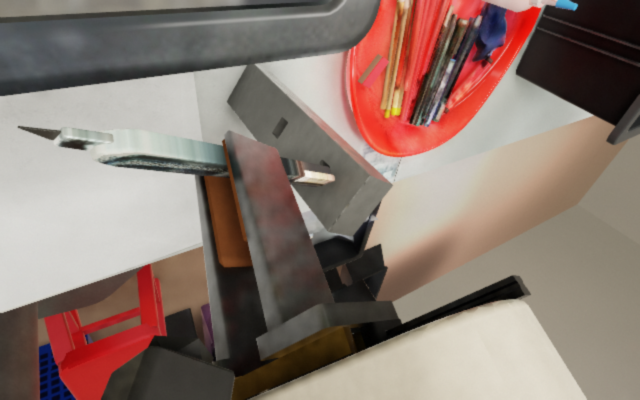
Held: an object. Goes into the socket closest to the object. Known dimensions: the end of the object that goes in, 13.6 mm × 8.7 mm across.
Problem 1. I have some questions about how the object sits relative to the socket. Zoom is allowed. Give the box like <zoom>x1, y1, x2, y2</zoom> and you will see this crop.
<zoom>280, 130, 380, 230</zoom>
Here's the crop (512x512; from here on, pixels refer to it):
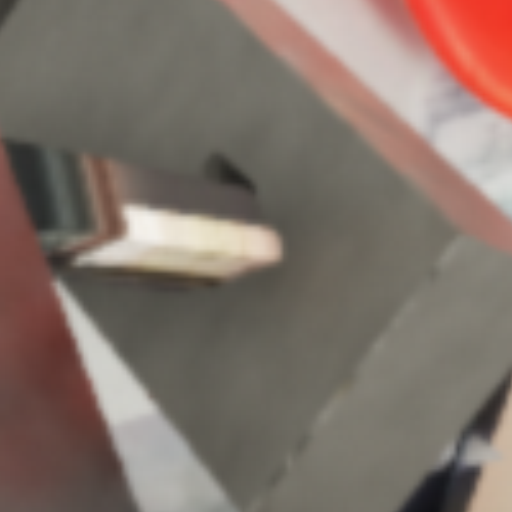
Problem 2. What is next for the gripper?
Swing the object's back end 7° up in the image and 8° farther from the camera, pivoting on its leading end. Turn it 33° counterclockwise, as seen from its back end. Move the object 2 mm up in the image and 8 mm farther from the camera. Then push it straight in.
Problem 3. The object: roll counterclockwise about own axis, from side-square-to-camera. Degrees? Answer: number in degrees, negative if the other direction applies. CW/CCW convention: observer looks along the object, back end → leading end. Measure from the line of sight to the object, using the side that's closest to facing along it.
26
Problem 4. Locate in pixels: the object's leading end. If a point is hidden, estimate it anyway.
[232, 245]
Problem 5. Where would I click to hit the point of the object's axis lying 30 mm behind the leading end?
[67, 221]
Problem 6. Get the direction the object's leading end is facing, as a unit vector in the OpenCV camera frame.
[0.59, 0.03, 0.81]
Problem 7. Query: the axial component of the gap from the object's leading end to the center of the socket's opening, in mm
2 mm
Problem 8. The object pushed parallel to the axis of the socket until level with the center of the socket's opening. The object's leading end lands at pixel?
[244, 249]
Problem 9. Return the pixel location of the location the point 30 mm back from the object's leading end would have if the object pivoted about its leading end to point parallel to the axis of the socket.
[49, 179]
